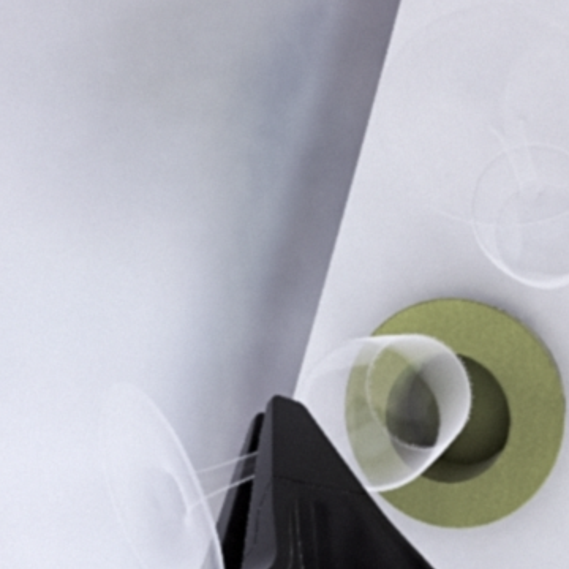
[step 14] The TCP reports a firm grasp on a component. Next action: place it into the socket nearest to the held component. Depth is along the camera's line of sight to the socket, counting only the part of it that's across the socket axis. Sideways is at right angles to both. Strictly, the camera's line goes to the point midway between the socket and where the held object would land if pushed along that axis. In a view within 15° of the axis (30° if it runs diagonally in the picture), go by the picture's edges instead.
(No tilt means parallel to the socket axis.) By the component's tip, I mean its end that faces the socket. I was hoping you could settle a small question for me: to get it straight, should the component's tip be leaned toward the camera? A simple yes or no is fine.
No
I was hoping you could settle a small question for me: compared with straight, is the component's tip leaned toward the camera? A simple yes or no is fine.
Yes
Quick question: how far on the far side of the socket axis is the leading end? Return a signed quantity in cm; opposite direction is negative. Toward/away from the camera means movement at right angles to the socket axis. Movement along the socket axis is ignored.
0.38
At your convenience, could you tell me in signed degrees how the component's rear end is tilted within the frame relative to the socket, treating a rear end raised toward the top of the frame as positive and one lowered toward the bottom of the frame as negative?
-2°
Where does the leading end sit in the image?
x=417, y=392
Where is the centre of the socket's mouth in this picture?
x=444, y=419
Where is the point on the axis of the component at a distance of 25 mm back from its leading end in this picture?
x=391, y=405
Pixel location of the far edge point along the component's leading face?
x=376, y=415
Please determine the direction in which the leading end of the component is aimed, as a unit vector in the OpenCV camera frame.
[0.68, -0.12, 0.72]
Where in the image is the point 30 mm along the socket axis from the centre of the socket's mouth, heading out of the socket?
x=421, y=435
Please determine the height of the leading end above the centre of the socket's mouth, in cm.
0.53
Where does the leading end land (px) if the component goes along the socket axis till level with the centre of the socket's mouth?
x=422, y=390
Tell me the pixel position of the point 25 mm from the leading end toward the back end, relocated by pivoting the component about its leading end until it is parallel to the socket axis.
x=394, y=401
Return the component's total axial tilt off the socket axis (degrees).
6
